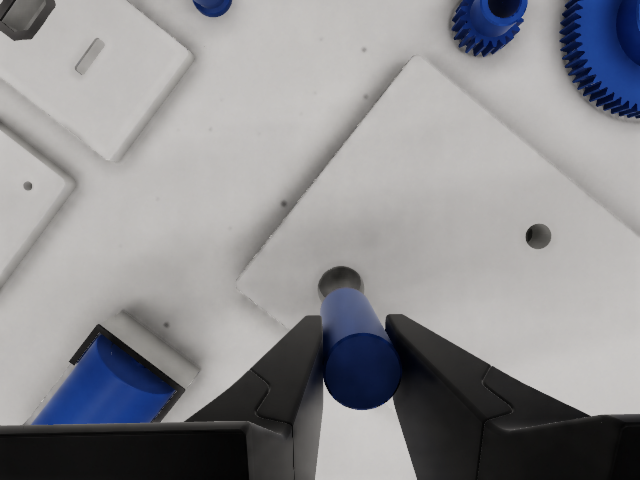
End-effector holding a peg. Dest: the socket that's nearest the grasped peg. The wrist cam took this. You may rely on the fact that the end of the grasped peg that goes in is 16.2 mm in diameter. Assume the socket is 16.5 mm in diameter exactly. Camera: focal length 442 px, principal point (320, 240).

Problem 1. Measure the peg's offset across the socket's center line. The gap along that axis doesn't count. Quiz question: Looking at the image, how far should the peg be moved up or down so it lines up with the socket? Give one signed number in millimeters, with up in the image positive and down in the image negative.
+3.0 mm

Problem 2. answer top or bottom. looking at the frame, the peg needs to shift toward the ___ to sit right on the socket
top

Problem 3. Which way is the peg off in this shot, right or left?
It's off to the right.
